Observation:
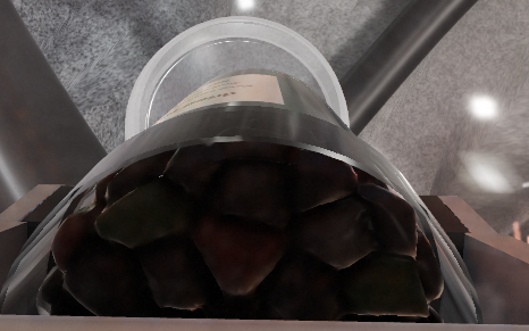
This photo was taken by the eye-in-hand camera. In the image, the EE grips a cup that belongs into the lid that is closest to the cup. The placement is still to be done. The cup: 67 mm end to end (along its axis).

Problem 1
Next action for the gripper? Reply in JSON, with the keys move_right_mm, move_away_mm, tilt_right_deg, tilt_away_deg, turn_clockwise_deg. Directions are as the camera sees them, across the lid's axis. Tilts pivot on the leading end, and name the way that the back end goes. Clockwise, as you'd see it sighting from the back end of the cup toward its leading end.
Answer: {"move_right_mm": -6.5, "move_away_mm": -3.1, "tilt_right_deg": -2, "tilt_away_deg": -4, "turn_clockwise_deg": 0}
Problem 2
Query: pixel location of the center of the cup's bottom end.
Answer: (255, 150)
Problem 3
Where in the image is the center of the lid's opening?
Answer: (237, 132)
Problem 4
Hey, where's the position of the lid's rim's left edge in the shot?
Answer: (139, 114)
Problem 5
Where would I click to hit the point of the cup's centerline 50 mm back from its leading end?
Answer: (247, 275)
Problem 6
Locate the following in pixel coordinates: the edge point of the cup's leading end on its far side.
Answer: (239, 227)
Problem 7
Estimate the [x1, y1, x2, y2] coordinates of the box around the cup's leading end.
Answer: [170, 67, 339, 227]
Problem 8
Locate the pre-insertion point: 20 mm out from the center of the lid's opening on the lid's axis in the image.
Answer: (230, 158)
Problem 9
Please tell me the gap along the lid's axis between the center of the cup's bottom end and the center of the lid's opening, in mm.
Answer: 3 mm
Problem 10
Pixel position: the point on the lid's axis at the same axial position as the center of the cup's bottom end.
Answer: (236, 136)
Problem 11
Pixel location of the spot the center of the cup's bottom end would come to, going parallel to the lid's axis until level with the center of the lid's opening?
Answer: (256, 146)
